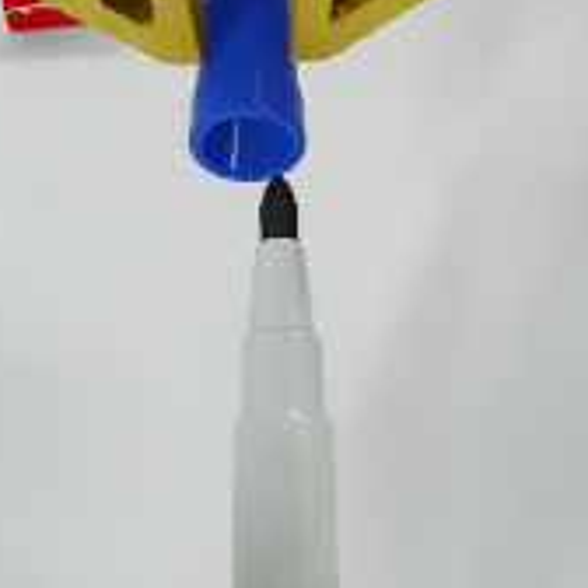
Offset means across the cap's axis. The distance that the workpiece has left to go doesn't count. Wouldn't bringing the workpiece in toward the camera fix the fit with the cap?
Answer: Yes

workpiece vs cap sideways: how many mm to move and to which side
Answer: 4 mm, left

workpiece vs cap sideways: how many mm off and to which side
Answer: 4 mm, right

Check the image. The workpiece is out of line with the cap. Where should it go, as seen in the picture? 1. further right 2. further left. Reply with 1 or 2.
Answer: 2

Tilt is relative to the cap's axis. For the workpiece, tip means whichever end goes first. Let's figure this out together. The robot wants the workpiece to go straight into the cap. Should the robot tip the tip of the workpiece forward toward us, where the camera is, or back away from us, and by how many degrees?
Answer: Back away from us, 12 degrees.

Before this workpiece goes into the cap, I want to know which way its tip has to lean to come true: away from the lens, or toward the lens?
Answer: Away from the lens

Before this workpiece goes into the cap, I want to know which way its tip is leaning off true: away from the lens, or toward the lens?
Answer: Toward the lens
